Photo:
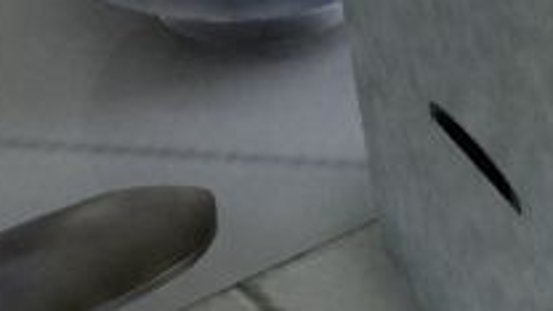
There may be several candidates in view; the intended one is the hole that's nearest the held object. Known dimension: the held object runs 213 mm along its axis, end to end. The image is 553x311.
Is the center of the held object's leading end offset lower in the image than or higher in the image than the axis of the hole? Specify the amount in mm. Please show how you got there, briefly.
Leading end at [210, 195], hole at [471, 149]
Gap along the axis ≈ 28.5 mm
Pushed straight in, it lands at [455, 129]
Its miss has a component of 23.7 px up in the image
Scale that way ≈ 8.8 px/mm
Offset = 23.7 / 8.8 = 2.7 mm
So: 2.7 mm higher
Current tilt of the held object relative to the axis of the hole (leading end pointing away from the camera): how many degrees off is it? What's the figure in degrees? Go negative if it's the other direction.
+12
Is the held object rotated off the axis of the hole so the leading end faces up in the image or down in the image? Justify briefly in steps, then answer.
Leading end at [210, 195]
10 mm back along its center line: [124, 234]
If it were straight, that would be at [114, 221]
The difference has a component of 15.3 px down in the image
At about 9.69 px/mm, that's 15.3 / 9.69 = 1.6 mm
Its tail end leans asin(1.6 / 10) = 9° that way, so its leading end points up in the image
So: up
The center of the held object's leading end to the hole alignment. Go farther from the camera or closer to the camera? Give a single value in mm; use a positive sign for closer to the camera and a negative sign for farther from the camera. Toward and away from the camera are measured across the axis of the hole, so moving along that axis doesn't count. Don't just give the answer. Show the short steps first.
Leading end at [210, 195], hole at [471, 149]
Gap along the axis ≈ 28.5 mm
Pushed straight in, it lands at [455, 129]
Its miss has a component of 9.9 px farther from the camera
Scale that way ≈ 2.55 px/mm
Offset = 9.9 / 2.55 = 3.9 mm
So: +3.9
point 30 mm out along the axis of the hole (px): [207, 223]
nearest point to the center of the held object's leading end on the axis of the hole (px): [222, 218]
